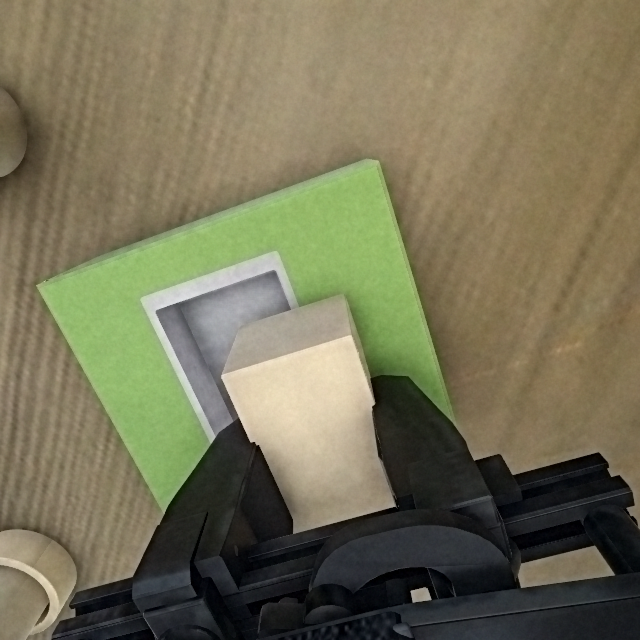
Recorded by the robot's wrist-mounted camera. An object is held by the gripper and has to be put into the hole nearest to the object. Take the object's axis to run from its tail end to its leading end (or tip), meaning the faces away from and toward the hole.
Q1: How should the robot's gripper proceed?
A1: Move the object 19.3 mm left. Then slide it straight in.

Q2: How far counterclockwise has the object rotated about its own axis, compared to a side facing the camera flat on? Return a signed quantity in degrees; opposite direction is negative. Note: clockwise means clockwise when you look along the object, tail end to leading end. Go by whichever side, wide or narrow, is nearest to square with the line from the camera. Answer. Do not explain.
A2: 16

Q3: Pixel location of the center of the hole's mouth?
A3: (261, 398)

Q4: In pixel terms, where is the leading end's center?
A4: (328, 408)

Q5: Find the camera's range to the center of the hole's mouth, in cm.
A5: 14.1 cm

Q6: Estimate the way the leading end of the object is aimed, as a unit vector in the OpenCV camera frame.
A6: [0.00, -0.34, 0.94]

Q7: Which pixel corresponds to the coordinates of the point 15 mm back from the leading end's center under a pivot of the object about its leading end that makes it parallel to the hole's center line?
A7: (328, 437)

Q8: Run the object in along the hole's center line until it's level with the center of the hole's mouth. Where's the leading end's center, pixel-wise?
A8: (328, 406)
